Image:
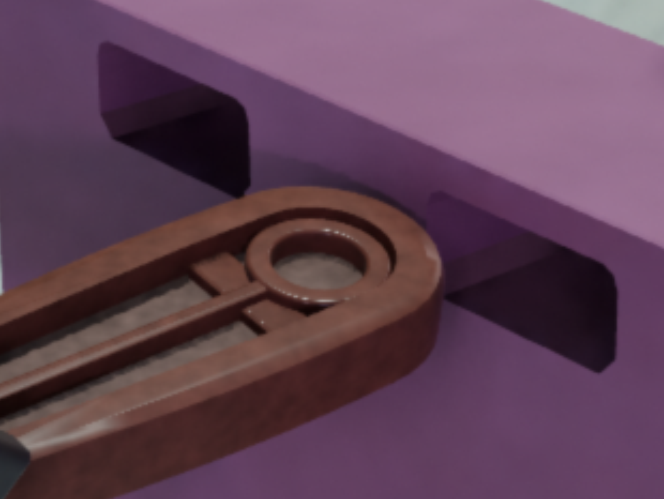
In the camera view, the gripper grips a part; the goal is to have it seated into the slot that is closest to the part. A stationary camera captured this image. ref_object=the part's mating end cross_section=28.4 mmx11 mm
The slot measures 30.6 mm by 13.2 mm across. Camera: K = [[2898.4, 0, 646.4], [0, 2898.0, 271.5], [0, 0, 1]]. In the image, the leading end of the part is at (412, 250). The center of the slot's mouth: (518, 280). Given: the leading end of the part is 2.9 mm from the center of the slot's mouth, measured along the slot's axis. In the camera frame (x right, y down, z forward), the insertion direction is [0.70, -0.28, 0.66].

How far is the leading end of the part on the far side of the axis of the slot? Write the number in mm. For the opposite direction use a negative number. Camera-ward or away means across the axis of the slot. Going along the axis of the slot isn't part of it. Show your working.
Leading end at (412, 250), slot at (518, 280)
Gap along the axis ≈ 2.9 mm
Pushed straight in, it lands at (431, 243)
Its miss has a component of 68.5 px to the far side
Scale that way ≈ 5.51 px/mm
Offset = 68.5 / 5.51 = 12.4 mm
So: 12.4

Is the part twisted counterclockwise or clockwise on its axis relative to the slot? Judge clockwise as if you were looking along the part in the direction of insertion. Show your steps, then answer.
Across its leading end, its midline runs from (377, 223) to (448, 278)
Matched to the slot, that would run from (377, 233) to (448, 268)
So it's rolled about 12° clockwise
So: Clockwise

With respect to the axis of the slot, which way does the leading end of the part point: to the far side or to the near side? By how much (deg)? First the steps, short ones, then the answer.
Leading end at (412, 250)
50 mm back along its center line: (39, 403)
If it were straight, that would be at (41, 385)
The difference has a component of 9.1 px to the far side
At about 4.91 px/mm, that's 9.1 / 4.91 = 1.9 mm
Its tail end leans asin(1.9 / 50) = 2° that way, so its leading end points to the near side
So: 2° to the near side

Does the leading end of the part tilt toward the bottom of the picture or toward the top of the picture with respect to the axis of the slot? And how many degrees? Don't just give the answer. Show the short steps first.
Leading end at (412, 250)
50 mm back along its center line: (39, 403)
If it were straight, that would be at (41, 385)
The difference has a component of 15.9 px toward the bottom of the picture
At about 9.83 px/mm, that's 15.9 / 9.83 = 1.6 mm
Its tail end leans asin(1.6 / 50) = 2° that way, so its leading end points toward the top of the picture
So: 2° up

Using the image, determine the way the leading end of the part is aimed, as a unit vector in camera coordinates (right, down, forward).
[0.71, -0.32, 0.63]

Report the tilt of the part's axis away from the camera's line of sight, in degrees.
55

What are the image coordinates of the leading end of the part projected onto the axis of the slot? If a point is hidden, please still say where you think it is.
(499, 288)

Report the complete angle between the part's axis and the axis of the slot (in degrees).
3
